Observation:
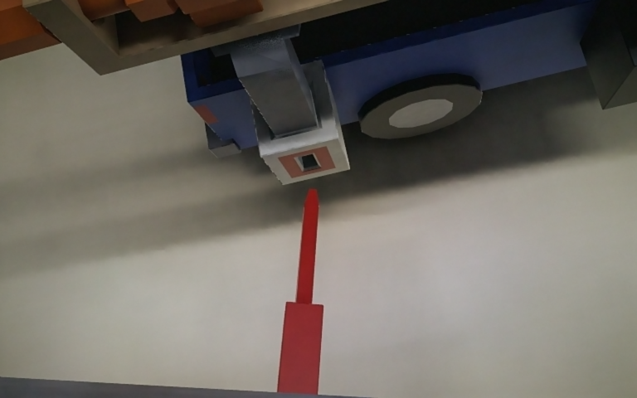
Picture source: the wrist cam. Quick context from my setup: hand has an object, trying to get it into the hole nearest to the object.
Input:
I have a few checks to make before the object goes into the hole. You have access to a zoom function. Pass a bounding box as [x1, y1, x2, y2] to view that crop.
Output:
[240, 90, 460, 310]
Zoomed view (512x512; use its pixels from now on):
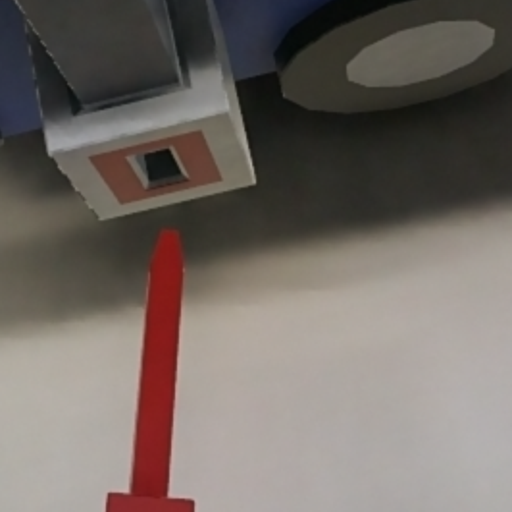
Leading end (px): (168, 240)
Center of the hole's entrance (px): (158, 168)
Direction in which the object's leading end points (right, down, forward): [0.07, -0.88, 0.48]
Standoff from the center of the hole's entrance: 10.5 mm
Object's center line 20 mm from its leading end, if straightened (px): (199, 401)
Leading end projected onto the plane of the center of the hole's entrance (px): (152, 159)
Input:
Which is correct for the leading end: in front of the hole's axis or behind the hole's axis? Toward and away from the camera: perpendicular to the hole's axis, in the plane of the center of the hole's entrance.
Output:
In front
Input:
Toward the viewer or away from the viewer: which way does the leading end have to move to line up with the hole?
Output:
Away
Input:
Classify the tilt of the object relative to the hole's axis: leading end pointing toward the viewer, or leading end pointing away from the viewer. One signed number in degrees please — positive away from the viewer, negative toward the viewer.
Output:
14.5
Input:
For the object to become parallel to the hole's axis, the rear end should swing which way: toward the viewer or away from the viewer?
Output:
Away
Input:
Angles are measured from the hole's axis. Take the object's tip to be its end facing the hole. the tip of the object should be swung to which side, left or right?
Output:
left
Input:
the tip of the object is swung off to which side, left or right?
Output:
right
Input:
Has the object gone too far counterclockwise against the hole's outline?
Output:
No
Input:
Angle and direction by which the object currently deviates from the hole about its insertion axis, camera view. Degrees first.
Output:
13.7° clockwise
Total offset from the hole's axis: 3.8 mm
